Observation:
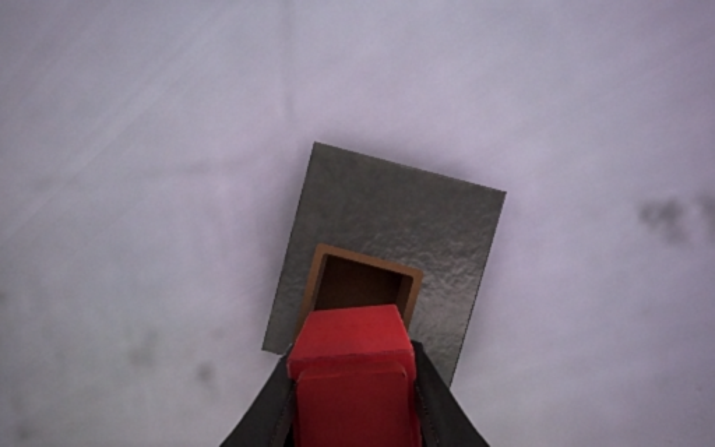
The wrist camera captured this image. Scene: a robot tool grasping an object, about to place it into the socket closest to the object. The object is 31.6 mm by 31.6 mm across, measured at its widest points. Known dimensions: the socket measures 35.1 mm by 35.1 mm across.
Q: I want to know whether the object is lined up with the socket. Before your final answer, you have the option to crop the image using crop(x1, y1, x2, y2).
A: crop(170, 137, 480, 447)
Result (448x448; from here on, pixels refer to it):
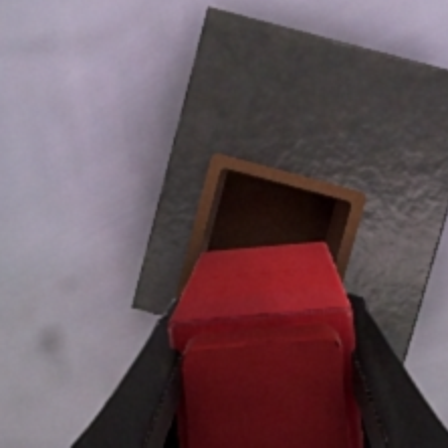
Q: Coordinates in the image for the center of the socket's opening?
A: [269, 249]
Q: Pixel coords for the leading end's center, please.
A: [268, 308]
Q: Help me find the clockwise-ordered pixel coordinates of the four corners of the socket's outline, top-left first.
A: [221, 166], [352, 201], [317, 330], [187, 295]
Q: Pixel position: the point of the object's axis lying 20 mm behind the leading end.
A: [268, 352]
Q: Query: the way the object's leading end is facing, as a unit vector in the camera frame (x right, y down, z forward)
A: [0.00, -0.05, 1.00]
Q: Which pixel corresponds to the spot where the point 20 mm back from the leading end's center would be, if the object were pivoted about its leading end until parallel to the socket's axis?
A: [266, 352]
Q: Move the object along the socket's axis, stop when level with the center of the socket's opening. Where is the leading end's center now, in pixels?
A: [269, 298]
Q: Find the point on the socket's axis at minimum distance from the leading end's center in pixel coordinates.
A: [269, 256]
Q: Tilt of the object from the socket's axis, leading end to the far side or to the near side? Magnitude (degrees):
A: 0°
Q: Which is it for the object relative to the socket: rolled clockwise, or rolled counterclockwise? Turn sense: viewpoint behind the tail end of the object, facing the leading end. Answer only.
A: Counterclockwise
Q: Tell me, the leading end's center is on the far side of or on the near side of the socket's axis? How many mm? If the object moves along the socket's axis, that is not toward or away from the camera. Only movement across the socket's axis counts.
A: 13 mm to the far side
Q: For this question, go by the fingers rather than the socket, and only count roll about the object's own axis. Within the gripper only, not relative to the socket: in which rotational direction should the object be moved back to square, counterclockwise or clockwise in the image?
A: Clockwise
